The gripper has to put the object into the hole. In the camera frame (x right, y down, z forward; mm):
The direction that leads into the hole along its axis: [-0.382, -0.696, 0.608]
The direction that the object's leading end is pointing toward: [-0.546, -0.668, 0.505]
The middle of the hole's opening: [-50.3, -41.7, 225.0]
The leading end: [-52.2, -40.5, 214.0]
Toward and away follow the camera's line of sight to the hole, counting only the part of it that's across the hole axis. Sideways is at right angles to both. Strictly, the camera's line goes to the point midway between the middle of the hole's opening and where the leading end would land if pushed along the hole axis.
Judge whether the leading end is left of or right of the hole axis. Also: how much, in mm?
3.8 mm left
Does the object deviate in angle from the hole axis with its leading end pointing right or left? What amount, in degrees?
10.1 degrees left
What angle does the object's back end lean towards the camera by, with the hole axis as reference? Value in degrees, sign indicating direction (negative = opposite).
-4.9
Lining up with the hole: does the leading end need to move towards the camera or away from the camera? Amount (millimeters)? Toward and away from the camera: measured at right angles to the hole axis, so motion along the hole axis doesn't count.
8.1 mm away
